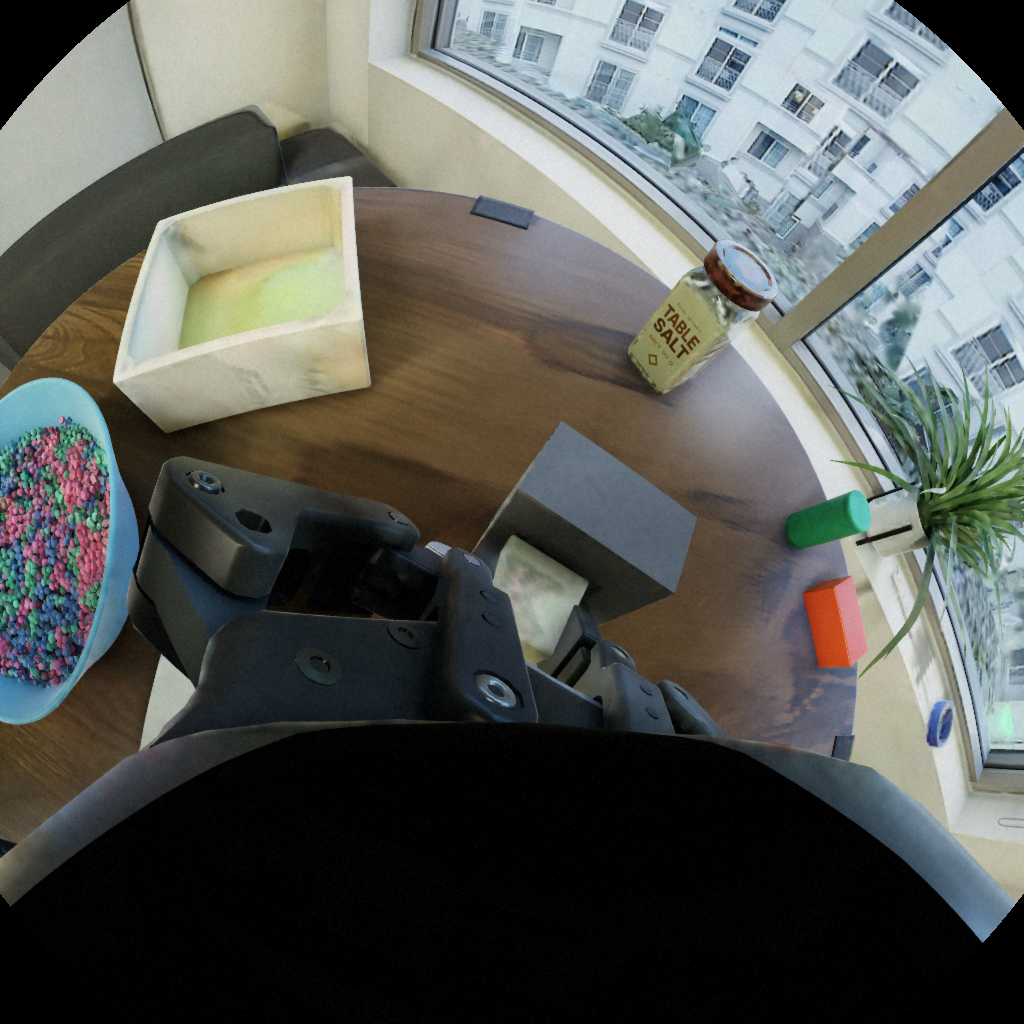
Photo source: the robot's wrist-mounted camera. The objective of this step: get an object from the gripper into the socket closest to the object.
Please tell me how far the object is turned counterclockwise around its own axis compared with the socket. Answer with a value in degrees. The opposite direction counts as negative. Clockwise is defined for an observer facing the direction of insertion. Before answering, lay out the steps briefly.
Across its leading end, its midline runs from (500, 553) to (572, 597)
Matched to the socket, that would run from (501, 551) to (571, 598)
So it's rolled about 5° counterclockwise
=> +5
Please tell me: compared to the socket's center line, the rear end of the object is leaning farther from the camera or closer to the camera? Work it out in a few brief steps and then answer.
Leading end at (536, 575)
10 mm back along its center line: (524, 597)
If it were straight, that would be at (524, 598)
The difference has a component of 0.9 px closer to the camera
At about 1.12 px/mm, that's 0.9 / 1.12 = 0.8 mm
Its rear end leans asin(0.8 / 10) = 5° that way, so its leading end points farther from the camera
=> closer
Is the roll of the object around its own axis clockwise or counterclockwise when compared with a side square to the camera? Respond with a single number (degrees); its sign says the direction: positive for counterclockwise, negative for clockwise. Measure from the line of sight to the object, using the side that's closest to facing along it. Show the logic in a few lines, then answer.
Across its leading end, its midline runs from (500, 553) to (572, 597)
Square to the camera, that would run from (499, 554) to (574, 596)
So it's rolled about 6° clockwise
=> -6
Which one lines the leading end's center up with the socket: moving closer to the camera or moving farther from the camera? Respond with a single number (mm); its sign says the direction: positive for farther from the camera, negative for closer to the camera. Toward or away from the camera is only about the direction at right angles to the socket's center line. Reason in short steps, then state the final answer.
Leading end at (536, 575), socket at (541, 576)
Gap along the axis ≈ 3.0 mm
Pushed straight in, it lands at (540, 568)
Its miss has a component of 6.1 px closer to the camera
Scale that way ≈ 1.24 px/mm
Offset = 6.1 / 1.24 = 4.9 mm
=> +4.9
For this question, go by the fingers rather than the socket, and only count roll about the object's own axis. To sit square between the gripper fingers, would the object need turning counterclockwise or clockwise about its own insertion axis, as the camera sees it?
Clockwise
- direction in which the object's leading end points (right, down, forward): [0.45, -0.68, 0.58]
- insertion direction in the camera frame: [0.45, -0.72, 0.52]
